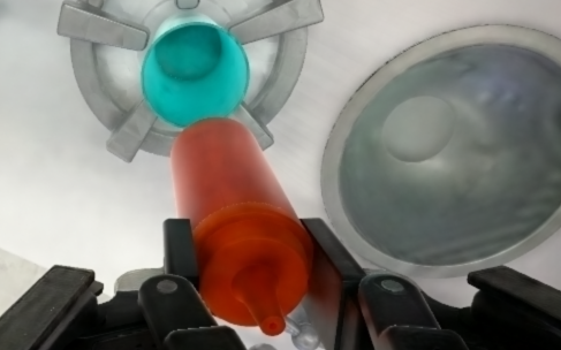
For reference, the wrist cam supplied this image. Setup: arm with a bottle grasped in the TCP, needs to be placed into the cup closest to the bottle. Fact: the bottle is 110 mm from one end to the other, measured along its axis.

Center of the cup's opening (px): [195, 78]
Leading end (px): [214, 157]
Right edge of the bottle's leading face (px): [258, 146]
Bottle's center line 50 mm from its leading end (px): [226, 219]
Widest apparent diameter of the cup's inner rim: 105 px
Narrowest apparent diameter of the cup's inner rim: 100 px
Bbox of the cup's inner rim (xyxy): [144, 25, 246, 126]
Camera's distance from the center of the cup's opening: 26.8 cm

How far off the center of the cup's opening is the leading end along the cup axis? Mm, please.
Unclear from nearly end-on: probably 18 to 46 mm. A side view would help.
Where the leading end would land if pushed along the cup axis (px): [206, 123]

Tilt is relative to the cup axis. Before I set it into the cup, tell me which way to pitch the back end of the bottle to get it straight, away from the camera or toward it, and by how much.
Toward the camera by 2°

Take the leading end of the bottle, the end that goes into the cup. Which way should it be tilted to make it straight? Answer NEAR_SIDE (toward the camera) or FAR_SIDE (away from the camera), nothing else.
FAR_SIDE

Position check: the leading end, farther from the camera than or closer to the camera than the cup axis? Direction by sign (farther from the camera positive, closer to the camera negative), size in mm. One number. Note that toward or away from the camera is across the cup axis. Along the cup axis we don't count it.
22

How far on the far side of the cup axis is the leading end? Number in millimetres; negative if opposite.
22
